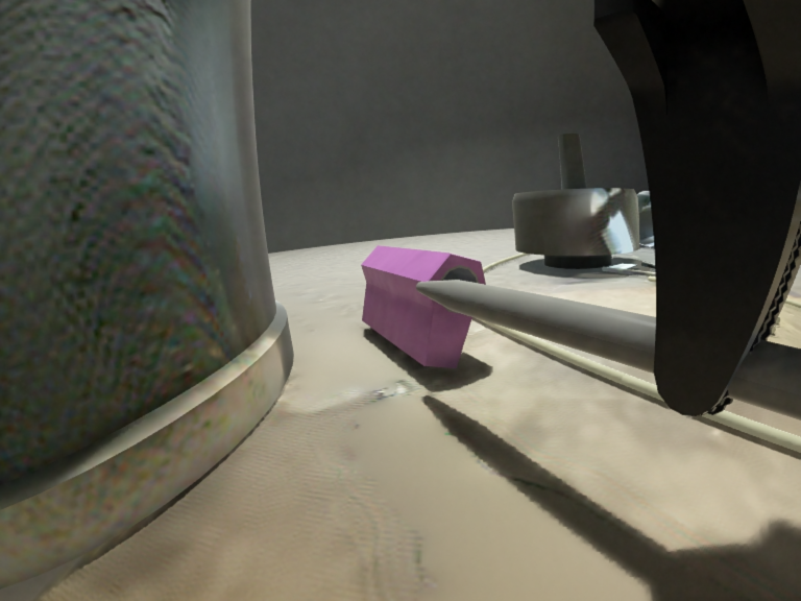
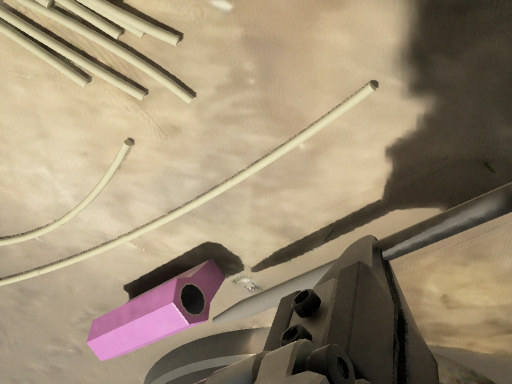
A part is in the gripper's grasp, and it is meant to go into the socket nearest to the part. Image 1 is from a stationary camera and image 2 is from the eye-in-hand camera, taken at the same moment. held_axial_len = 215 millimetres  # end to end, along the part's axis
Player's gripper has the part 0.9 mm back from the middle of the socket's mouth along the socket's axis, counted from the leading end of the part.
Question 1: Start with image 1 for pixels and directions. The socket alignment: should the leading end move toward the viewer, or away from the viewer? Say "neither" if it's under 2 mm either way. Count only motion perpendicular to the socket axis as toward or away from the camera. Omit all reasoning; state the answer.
Away
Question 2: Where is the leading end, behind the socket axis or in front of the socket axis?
In front
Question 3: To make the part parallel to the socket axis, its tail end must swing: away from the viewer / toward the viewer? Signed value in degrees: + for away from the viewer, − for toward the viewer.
-1.2
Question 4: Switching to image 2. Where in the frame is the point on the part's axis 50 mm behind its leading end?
[334, 271]
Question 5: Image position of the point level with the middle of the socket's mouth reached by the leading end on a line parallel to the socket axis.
[212, 321]
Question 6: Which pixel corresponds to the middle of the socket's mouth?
[192, 299]
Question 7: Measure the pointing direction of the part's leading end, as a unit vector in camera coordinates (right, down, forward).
[-0.71, 0.43, 0.56]
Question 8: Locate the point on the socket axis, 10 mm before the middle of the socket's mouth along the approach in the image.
[213, 289]
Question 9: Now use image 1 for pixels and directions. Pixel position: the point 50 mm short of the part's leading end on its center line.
[622, 336]
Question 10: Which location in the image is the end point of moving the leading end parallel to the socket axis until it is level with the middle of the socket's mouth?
[419, 286]
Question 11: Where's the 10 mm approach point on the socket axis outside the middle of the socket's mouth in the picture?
[483, 296]
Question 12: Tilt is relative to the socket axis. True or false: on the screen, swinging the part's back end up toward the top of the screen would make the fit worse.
True
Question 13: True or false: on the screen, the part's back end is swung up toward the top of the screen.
True
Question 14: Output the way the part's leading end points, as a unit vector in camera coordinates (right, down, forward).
[-0.42, -0.14, 0.90]
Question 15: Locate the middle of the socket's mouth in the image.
[459, 289]
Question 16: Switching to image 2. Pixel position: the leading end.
[214, 321]
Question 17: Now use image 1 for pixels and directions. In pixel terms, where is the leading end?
[420, 287]
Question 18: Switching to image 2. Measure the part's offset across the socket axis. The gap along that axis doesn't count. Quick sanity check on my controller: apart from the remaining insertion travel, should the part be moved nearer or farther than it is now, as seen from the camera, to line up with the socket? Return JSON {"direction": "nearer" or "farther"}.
{"direction": "nearer"}
